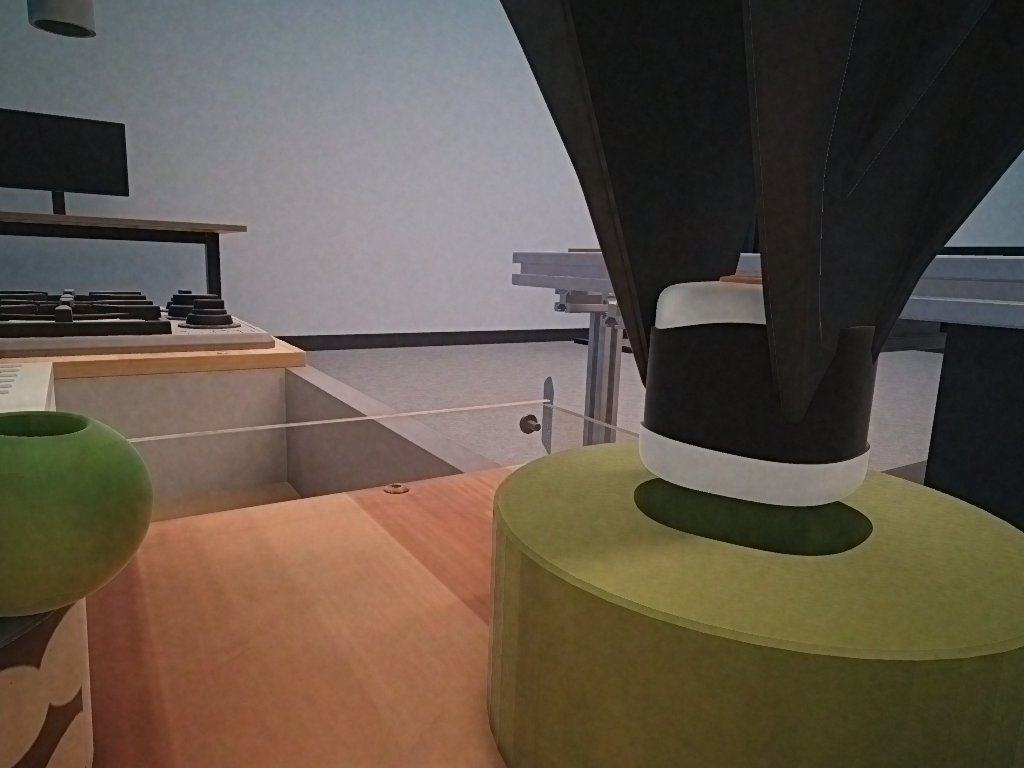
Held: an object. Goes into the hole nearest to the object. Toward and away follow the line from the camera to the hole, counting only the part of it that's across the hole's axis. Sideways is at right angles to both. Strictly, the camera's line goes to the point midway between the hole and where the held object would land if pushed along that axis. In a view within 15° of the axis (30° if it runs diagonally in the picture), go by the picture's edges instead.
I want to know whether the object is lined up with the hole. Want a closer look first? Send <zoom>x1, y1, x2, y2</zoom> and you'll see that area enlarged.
<zoom>460, 280, 940, 760</zoom>
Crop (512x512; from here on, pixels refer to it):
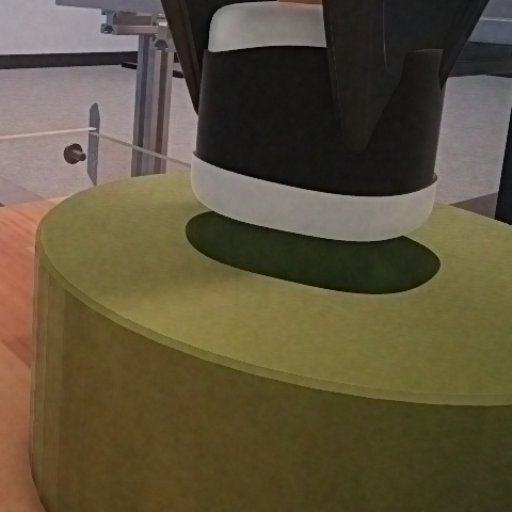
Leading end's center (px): (304, 205)
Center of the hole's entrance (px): (306, 242)
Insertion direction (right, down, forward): [-0.04, 0.98, 0.18]
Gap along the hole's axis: 4.6 mm
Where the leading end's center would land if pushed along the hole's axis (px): (301, 233)

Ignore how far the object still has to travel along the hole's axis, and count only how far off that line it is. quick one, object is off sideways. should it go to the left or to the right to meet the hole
to the right

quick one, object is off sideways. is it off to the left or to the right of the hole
to the left

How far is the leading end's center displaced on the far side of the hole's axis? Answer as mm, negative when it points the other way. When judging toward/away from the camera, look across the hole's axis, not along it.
3.6

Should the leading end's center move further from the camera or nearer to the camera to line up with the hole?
Nearer

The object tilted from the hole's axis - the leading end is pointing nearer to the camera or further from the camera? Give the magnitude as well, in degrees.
0 deg
